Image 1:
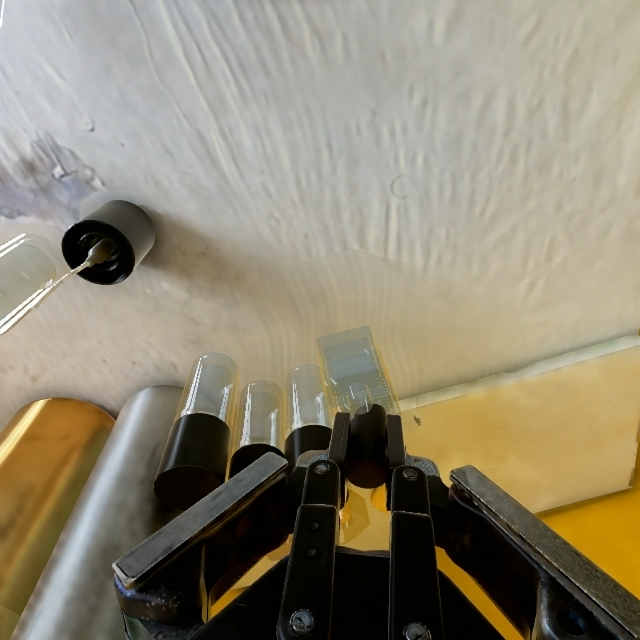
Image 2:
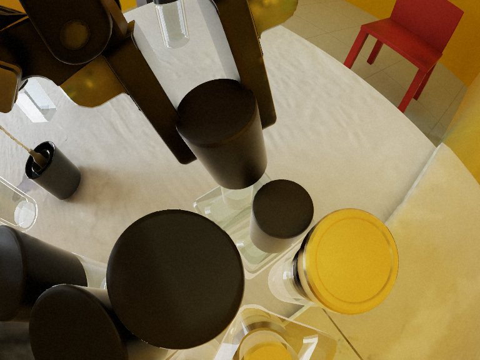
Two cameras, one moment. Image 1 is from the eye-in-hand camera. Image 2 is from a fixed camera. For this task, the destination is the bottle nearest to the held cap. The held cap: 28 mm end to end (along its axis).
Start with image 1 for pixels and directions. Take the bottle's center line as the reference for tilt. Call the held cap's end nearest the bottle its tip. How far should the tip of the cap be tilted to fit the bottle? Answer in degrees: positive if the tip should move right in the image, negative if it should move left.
-11°
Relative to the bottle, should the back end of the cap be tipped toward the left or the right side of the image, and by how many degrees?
Toward the right side, 11 degrees
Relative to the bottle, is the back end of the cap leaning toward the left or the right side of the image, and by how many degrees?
Toward the left side, 11 degrees
